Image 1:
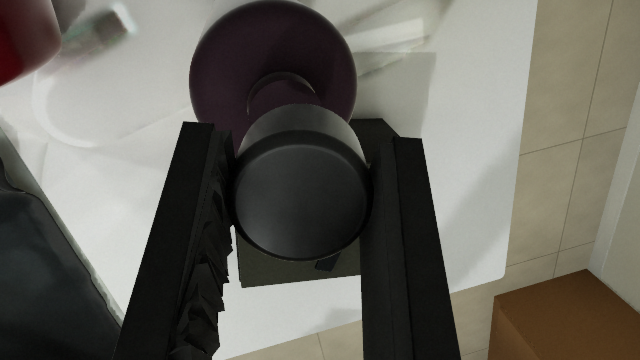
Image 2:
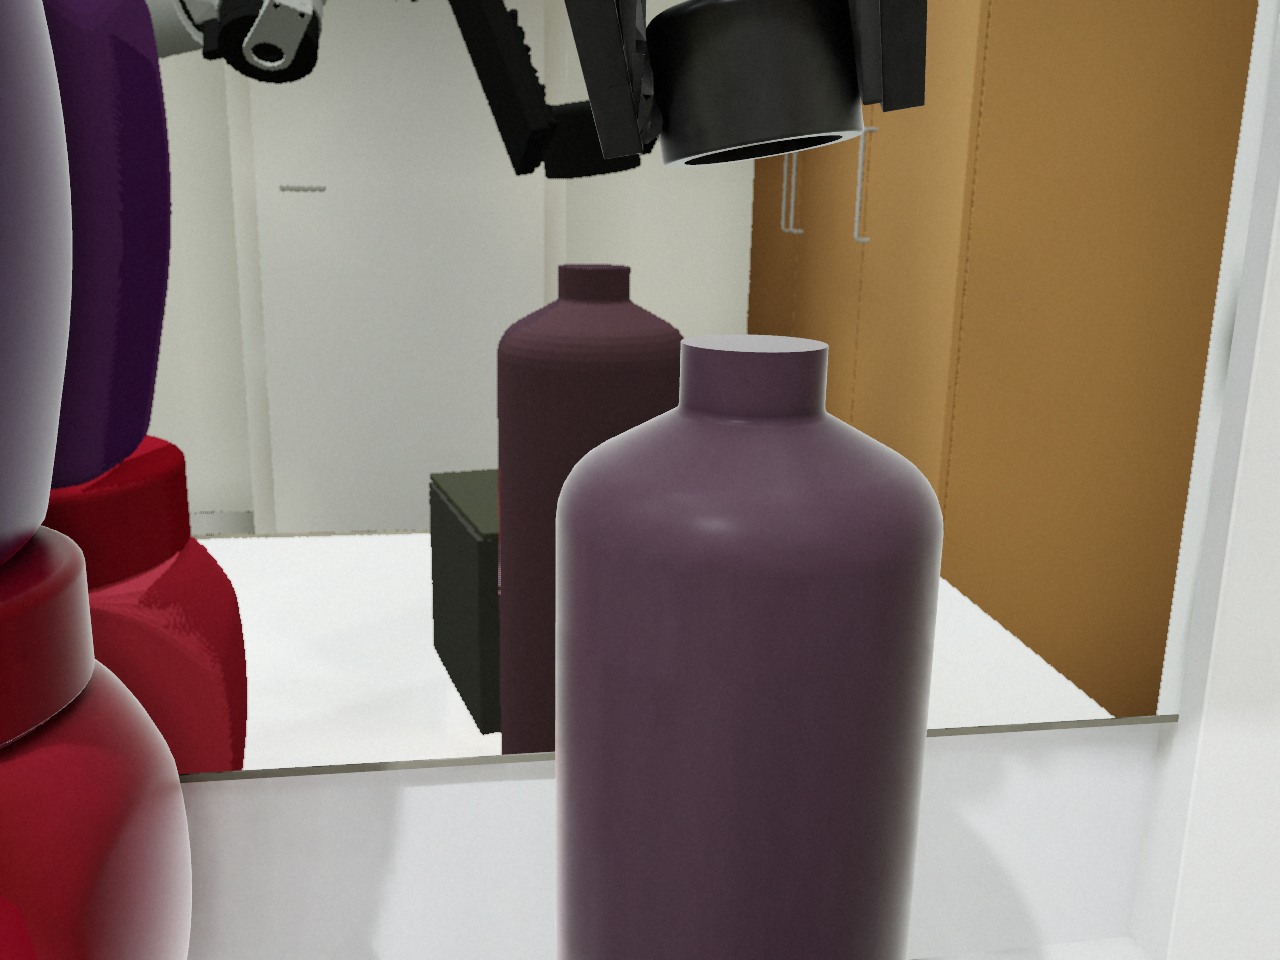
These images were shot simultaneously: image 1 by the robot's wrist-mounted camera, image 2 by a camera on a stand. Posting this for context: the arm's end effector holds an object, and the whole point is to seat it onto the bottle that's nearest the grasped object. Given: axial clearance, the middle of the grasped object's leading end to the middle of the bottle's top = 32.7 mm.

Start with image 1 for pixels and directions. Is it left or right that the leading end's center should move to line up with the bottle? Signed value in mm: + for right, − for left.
0.6
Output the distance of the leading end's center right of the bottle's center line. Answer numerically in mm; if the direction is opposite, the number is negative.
-0.6
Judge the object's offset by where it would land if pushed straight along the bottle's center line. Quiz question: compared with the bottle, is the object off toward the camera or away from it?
Away from it
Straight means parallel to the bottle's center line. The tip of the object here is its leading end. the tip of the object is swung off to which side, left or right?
right
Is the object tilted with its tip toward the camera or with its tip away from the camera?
It's tilted 6° with its tip away from the camera.
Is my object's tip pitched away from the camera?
Yes.
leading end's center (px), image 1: (301, 163)
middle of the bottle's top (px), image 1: (286, 117)
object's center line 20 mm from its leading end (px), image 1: (300, 198)
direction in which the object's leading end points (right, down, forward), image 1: [-0.03, -0.45, 0.89]
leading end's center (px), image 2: (762, 150)
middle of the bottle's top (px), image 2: (754, 342)
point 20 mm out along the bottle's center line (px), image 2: (759, 227)
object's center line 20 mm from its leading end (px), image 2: (746, 27)
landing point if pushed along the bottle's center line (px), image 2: (754, 343)
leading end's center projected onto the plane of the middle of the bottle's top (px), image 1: (286, 121)
